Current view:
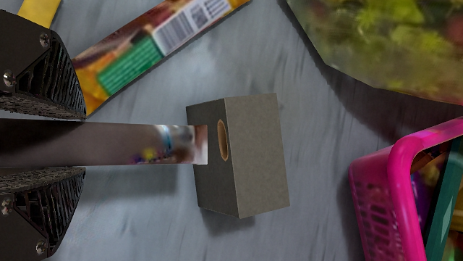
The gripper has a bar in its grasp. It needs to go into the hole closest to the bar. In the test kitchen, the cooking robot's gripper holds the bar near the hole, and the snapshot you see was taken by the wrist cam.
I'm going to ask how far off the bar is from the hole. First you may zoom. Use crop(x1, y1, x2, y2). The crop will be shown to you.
crop(30, 1, 290, 261)
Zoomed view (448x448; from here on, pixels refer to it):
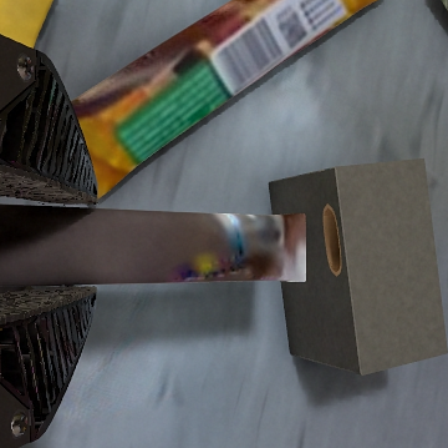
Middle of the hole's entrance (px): (332, 240)
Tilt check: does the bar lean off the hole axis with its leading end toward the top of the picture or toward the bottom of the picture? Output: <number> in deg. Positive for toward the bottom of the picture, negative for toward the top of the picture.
7
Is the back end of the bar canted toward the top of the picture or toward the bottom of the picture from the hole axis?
Up
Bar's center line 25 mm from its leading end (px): (238, 247)
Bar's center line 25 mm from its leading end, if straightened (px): (233, 258)
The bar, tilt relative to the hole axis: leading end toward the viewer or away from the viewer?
Away
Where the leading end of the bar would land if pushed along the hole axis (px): (352, 240)
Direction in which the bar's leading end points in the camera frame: [0.78, 0.03, 0.62]
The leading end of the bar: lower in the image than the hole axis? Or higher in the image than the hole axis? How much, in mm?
1.2 mm lower
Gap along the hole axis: 17.6 mm
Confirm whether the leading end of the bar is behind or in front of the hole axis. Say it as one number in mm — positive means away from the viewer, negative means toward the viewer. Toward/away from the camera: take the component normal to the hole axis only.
-14.6
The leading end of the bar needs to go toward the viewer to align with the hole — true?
No
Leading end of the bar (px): (305, 247)
